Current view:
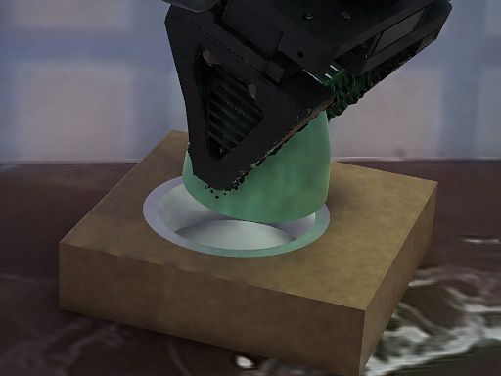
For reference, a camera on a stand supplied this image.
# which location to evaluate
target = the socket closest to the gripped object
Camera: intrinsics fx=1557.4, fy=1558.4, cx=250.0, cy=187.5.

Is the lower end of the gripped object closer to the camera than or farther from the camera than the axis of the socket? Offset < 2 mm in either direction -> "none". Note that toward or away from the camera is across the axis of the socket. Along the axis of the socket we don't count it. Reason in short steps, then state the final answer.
Lower end at (254, 183), socket at (236, 211)
Gap along the axis ≈ 11.1 mm
Pushed straight in, it lands at (253, 207)
Its miss has a component of 5.1 px farther from the camera
Scale that way ≈ 1.1 px/mm
Offset = 5.1 / 1.1 = 4.6 mm
Answer: farther
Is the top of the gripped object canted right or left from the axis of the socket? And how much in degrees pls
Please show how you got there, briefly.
Lower end at (254, 183)
10 mm back along its center line: (258, 162)
If it were straight, that would be at (256, 161)
The difference has a component of 1.8 px right
At about 2.43 px/mm, that's 1.8 / 2.43 = 0.7 mm
Its top leans asin(0.7 / 10) = 4° that way, so its lower end points left
Answer: right, 4 deg
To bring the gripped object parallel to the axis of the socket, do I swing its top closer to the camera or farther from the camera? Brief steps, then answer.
If it were straight, the gripped object would be seen about 64° from end-on
It's seen about 60° from end-on
Its top leans 64 - 60 = 4° closer to the camera, so its lower end points farther from the camera
Answer: farther
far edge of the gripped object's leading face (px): (257, 147)
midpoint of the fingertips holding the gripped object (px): (249, 157)
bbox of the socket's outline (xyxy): [157, 176, 315, 249]
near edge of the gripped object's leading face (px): (252, 222)
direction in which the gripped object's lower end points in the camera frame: [-0.13, 0.85, 0.51]
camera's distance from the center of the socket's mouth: 64.7 cm
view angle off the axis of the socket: 63 deg
